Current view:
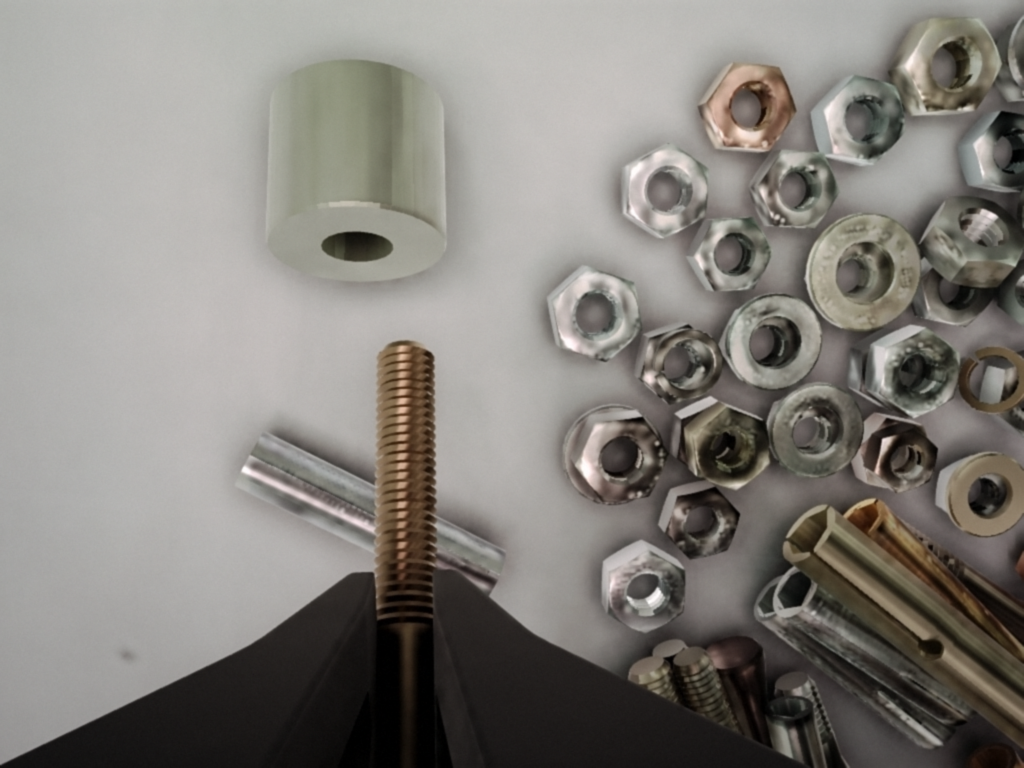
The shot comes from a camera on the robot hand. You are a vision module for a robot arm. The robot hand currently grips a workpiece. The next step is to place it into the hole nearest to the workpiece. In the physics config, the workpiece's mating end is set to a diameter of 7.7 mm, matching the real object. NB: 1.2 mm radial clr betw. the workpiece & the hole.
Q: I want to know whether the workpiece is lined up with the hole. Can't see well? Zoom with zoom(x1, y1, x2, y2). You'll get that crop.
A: zoom(130, 70, 620, 560)
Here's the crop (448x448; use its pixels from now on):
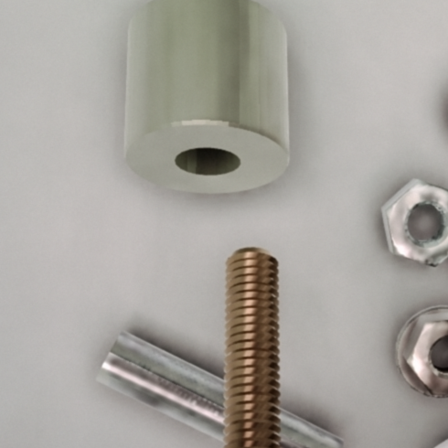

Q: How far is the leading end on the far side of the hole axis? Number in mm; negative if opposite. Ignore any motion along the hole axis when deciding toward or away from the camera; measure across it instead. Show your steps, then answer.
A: Leading end at [252, 257], hole at [207, 161]
Gap along the axis ≈ 16.7 mm
Pushed straight in, it lands at [251, 153]
Its miss has a component of 9.4 px toward the camera
Scale that way ≈ 2.81 px/mm
Offset = 9.4 / 2.81 = 3.3 mm
=> -3.3

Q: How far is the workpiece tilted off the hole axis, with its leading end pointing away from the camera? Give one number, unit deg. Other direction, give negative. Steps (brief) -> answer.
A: If it were straight, the workpiece would be seen about 71° from end-on
It's seen about 62° from end-on
Its back end leans 71 - 62 = 9° toward the camera, so its leading end points away from the camera
=> 9

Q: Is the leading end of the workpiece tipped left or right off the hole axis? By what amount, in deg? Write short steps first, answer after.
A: Leading end at [252, 257]
20 mm back along its center line: [252, 386]
If it were straight, that would be at [253, 392]
The difference has a component of 1.8 px left
At about 7.26 px/mm, that's 1.8 / 7.26 = 0.2 mm
Its back end leans asin(0.2 / 20) = 1° that way, so its leading end points right
=> 1 deg right
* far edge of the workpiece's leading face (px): [251, 269]
